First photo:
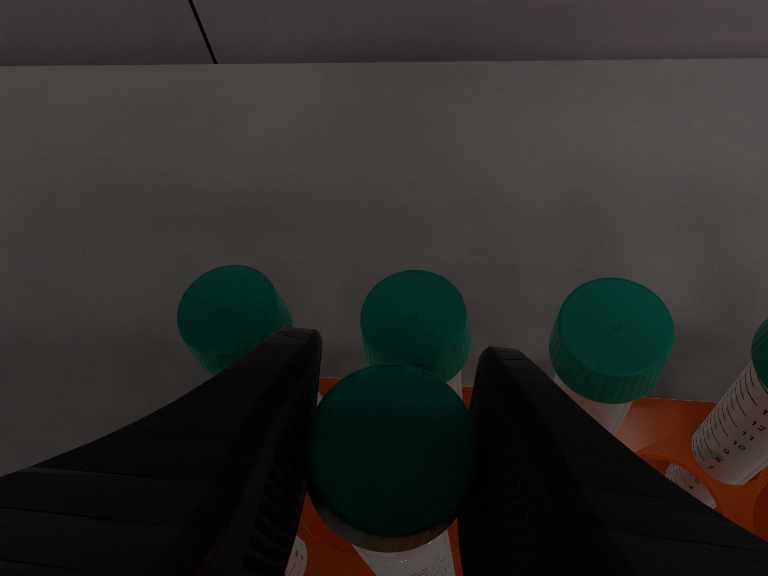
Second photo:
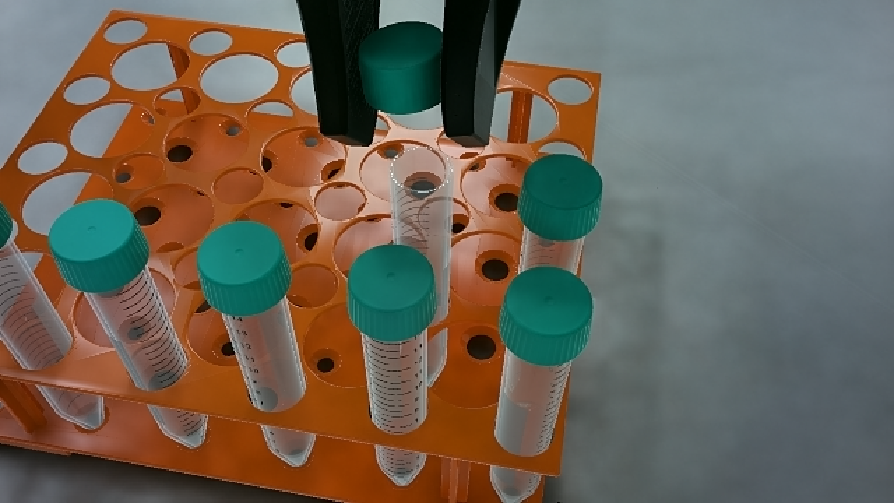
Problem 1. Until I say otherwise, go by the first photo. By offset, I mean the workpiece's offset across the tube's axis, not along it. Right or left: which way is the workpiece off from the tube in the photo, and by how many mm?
Right, 2.5 mm
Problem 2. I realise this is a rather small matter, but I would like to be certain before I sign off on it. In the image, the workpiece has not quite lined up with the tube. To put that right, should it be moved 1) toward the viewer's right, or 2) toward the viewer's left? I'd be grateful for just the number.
2
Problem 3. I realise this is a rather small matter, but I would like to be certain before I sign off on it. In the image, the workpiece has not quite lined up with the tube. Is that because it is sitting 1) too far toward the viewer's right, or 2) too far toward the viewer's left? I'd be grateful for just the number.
1
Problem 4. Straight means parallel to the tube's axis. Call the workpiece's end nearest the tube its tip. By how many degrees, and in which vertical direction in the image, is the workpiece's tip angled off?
5° up
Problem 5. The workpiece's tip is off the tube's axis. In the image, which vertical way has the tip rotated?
Up
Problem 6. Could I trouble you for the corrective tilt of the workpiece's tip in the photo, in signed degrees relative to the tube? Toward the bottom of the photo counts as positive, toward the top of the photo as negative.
+5°
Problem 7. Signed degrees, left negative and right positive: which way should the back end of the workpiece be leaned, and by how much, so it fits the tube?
-9°
